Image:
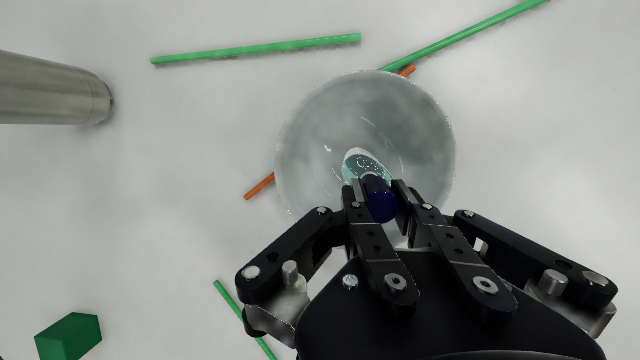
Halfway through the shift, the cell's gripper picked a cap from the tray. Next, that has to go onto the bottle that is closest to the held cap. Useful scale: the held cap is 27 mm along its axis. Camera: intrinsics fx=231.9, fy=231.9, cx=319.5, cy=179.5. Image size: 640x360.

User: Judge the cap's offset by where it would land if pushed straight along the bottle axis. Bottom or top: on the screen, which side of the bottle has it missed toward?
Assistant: bottom
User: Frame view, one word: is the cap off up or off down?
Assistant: down
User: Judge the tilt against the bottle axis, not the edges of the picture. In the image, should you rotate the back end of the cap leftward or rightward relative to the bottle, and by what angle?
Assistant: Leftward, 6°
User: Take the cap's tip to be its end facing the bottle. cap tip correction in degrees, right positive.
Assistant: 6
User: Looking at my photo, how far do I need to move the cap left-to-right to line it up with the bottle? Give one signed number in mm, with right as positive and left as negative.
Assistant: -1.7 mm
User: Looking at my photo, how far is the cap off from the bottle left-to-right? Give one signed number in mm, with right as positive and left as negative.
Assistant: +1.7 mm
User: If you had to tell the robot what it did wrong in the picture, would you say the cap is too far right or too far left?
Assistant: I'd say it's too far right.
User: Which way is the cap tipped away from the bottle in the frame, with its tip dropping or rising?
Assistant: rising
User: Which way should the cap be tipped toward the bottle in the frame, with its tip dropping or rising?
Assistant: dropping
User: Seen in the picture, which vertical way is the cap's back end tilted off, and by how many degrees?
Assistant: Down, 12°
